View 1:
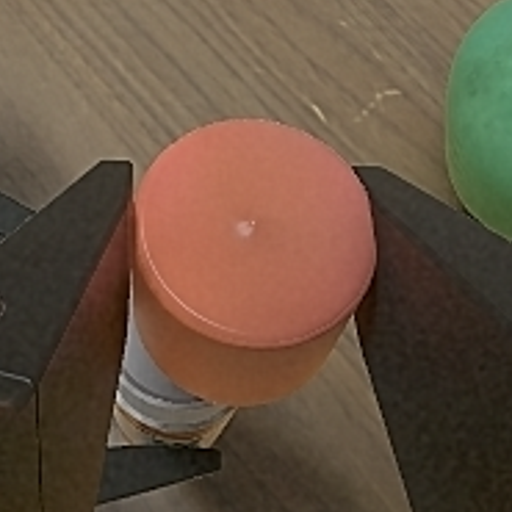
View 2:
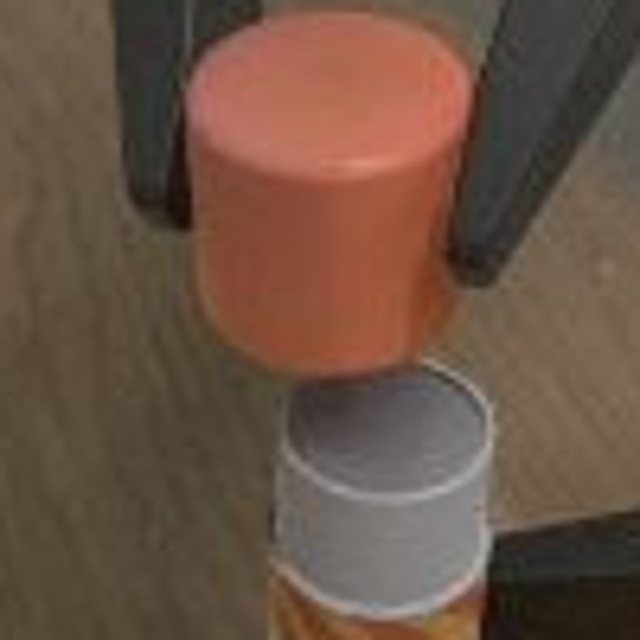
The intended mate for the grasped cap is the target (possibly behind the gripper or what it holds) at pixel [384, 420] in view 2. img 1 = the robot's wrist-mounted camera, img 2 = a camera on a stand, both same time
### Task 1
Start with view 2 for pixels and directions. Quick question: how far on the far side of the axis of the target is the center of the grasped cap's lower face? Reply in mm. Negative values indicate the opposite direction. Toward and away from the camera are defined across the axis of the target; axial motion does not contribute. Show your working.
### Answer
View 2: leading end at (331, 282), target at (384, 420)
View 1: leading end at (235, 298), target at (181, 323)
Let g be the gap along the axis, d the offset away from view 2's camera, and s the offset to the right in view 2
s ≈ -6.3 mm
In view 2 it looks 14.1 mm out along the axis: 0.74 g + 0.67 d + 0.02 s = 14.1
In view 1 it looks 4.4 mm out along the axis: 0.21 g - 0.9 d - 0.37 s = 4.4
Solving: g = 17.6 mm, d = 1.8 mm
Answer: 1.8

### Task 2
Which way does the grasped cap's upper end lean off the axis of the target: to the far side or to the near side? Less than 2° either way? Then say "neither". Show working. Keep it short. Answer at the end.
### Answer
If it were straight, the grasped cap would be seen about 53° from end-on
It's seen about 48° from end-on
Its upper end leans 53 - 48 = 5° to the near side, so its leading end points to the far side
Answer: Near side

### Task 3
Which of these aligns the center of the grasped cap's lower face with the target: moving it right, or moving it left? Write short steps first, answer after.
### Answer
Leading end at (331, 282), target at (384, 420)
Gap along the axis ≈ 17.6 mm
Pushed straight on, it lands at (329, 406)
Its miss has a component of 56.3 px left
Scale that way ≈ 8.87 px/mm
Offset = 56.3 / 8.87 = 6.3 mm
Answer: Right
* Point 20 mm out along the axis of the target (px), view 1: (186, 291)
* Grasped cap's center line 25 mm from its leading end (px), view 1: (255, 220)
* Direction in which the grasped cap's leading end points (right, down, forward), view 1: [-0.01, 0.54, 0.84]
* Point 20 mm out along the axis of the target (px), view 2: (392, 276)
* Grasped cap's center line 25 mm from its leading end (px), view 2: (328, 79)
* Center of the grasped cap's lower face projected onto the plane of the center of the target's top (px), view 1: (225, 326)

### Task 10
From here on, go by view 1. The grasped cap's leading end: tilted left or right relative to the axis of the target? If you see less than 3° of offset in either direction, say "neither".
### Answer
neither
